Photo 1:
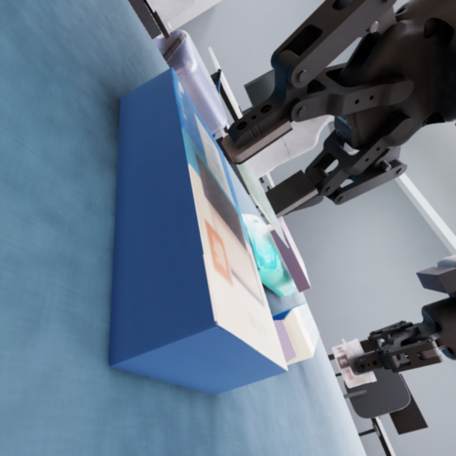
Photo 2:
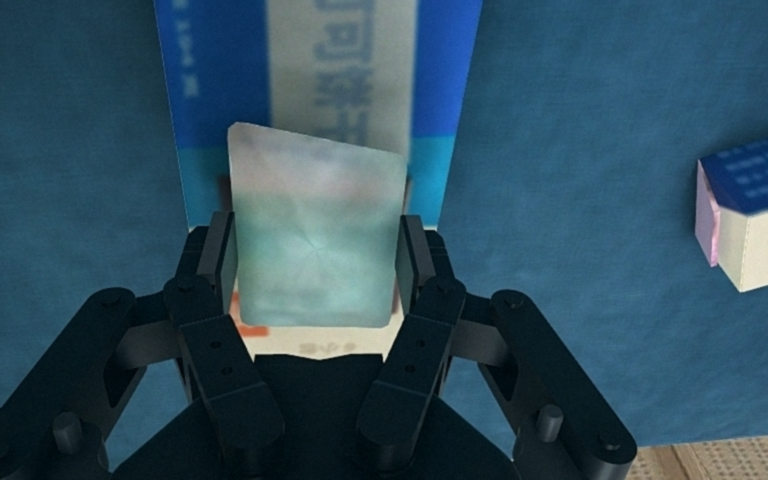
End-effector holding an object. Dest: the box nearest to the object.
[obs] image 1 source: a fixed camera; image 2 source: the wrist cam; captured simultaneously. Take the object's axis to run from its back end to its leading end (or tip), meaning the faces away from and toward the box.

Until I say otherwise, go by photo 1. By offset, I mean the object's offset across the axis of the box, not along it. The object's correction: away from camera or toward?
Away from the camera.
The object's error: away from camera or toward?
Toward the camera.
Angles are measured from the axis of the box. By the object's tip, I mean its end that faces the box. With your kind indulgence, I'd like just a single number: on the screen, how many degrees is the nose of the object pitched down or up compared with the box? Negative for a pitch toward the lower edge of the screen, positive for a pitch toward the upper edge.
-6°
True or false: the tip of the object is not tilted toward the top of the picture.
True
